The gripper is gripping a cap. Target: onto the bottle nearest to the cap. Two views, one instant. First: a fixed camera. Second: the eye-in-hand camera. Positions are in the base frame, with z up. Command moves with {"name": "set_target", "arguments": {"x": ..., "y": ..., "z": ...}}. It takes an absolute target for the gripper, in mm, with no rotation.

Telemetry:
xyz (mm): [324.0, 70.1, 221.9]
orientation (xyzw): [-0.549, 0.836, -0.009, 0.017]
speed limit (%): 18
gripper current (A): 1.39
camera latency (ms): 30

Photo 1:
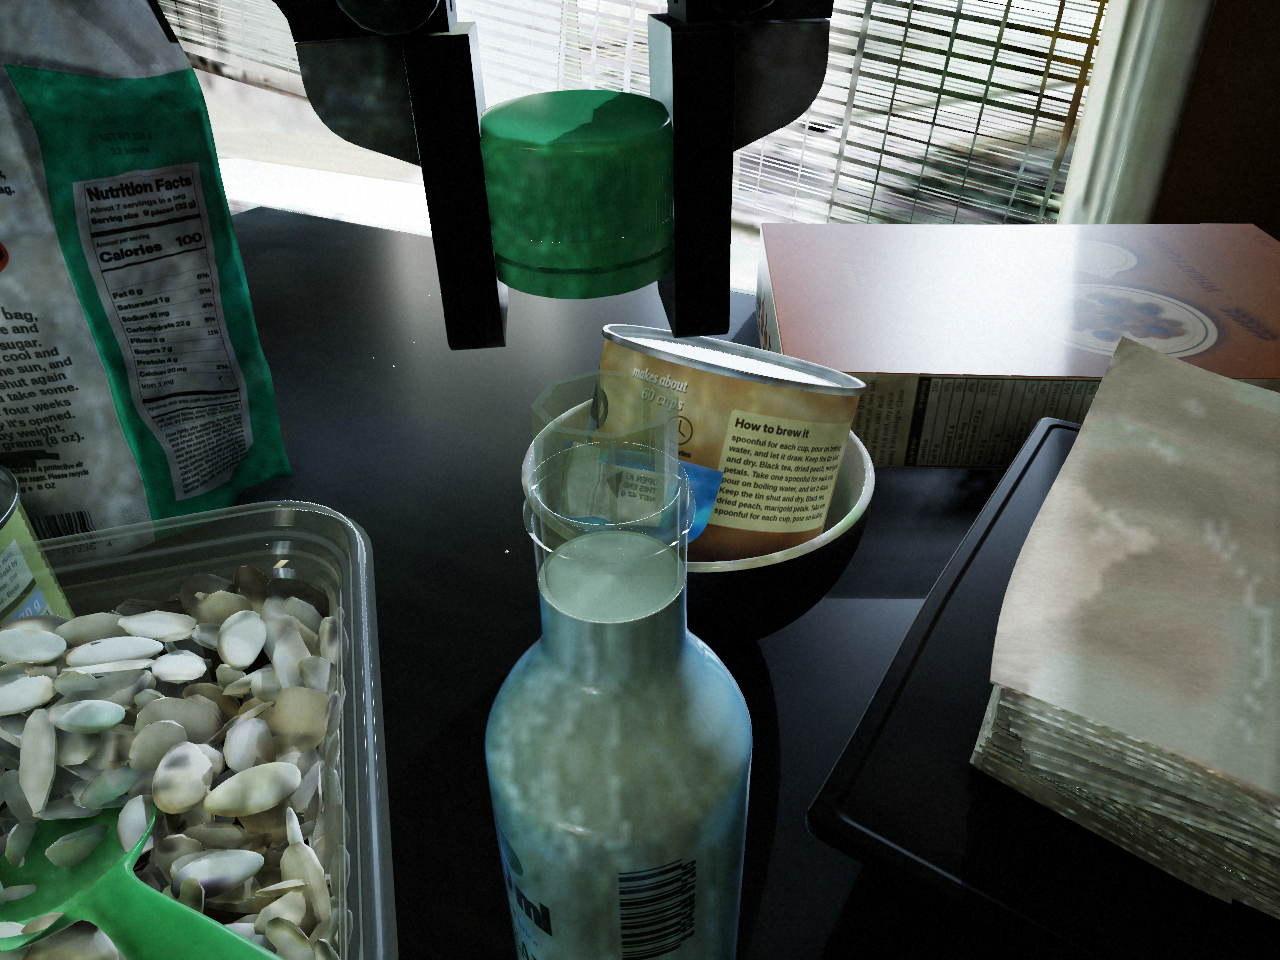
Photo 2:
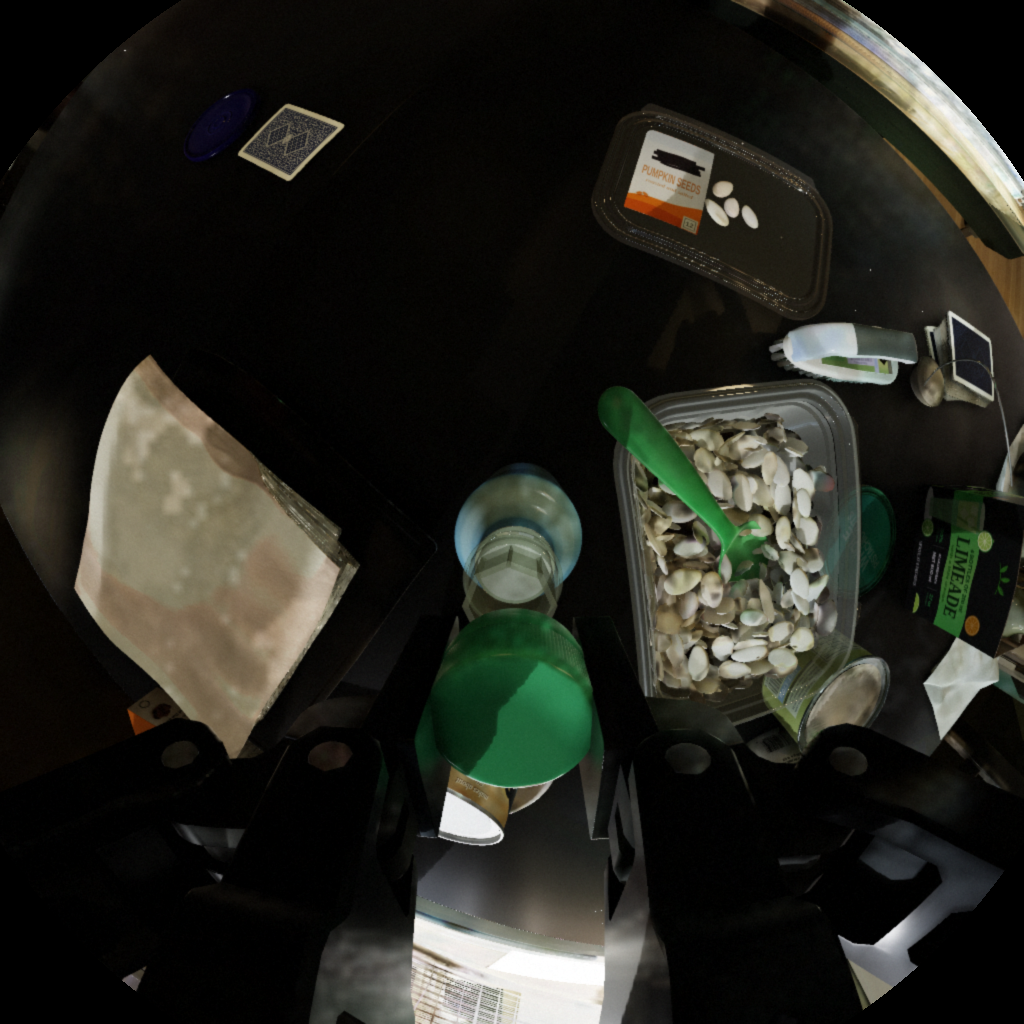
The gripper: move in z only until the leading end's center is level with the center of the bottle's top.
{"name": "set_target", "arguments": {"x": 324.0, "y": 70.1, "z": 202.8}}
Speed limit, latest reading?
18%
